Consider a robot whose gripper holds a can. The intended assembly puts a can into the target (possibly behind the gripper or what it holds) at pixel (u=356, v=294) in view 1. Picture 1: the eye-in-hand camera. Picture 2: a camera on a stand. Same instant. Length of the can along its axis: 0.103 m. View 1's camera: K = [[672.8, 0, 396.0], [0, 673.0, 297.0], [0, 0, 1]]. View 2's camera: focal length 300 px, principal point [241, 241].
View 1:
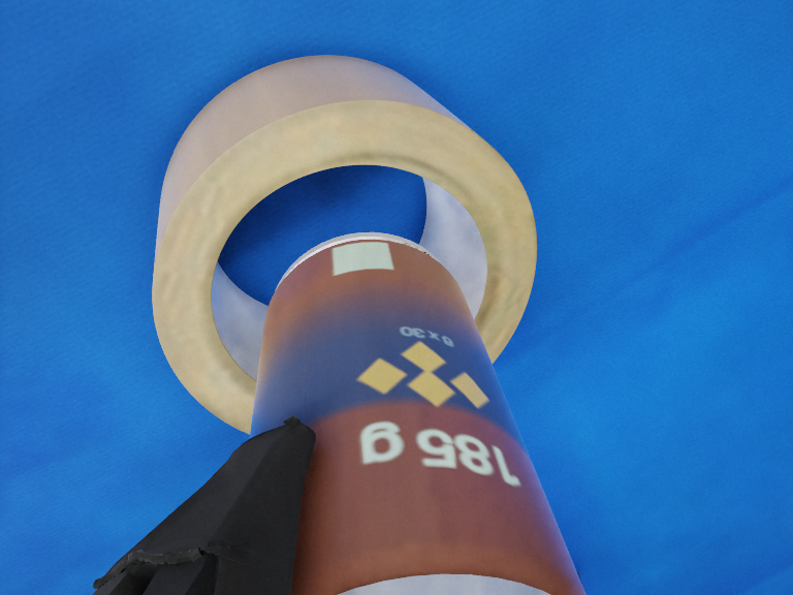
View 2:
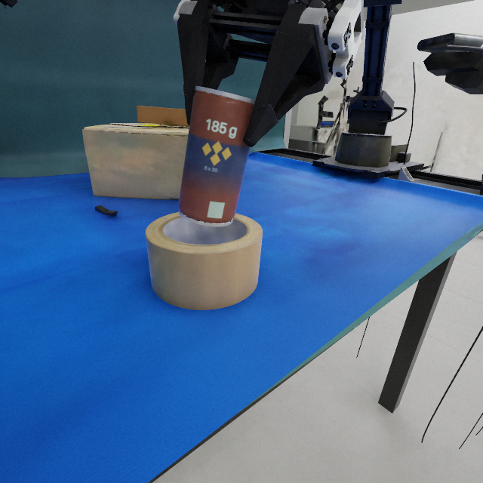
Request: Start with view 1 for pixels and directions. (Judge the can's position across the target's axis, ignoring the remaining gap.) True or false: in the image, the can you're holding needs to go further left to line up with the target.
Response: False
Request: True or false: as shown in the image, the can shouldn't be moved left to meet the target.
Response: True
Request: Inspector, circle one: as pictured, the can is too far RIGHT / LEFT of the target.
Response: Left
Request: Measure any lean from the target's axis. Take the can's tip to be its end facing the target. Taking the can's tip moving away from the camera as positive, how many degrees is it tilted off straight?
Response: 5°
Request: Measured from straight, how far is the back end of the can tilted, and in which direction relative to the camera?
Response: 5°, toward the camera
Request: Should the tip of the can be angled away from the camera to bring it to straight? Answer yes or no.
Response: no
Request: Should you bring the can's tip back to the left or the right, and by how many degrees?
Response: The left, 9°
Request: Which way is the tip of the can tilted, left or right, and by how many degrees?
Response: Right, 9 degrees
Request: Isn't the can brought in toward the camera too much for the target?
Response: No
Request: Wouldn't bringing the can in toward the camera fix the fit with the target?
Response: Yes
